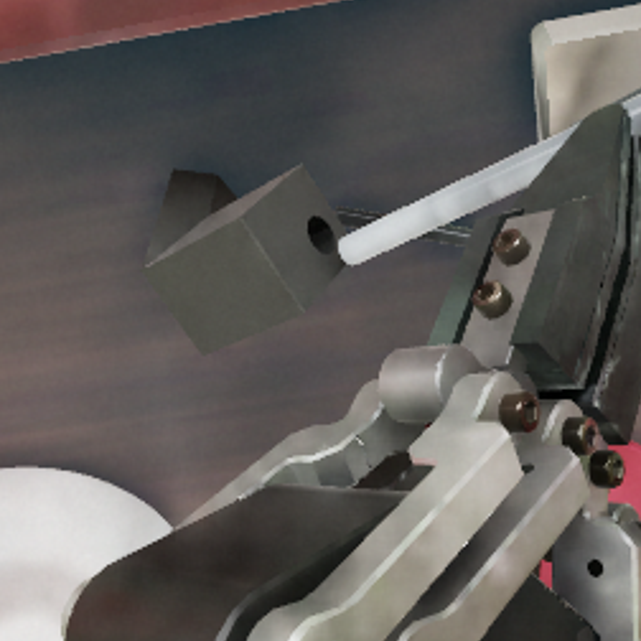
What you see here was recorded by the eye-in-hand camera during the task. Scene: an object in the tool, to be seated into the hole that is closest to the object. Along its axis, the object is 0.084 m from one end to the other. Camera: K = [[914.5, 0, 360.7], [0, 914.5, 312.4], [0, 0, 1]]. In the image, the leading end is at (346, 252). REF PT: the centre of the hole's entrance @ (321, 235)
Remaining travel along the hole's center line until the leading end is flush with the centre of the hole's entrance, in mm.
3.7 mm

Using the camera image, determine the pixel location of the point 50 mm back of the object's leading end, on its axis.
(550, 156)

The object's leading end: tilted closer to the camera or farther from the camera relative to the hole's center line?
closer

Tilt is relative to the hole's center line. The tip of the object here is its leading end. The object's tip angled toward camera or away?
toward

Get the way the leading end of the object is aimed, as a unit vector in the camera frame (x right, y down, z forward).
[-0.78, 0.32, 0.54]

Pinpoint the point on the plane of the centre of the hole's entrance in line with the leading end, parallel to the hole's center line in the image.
(333, 258)
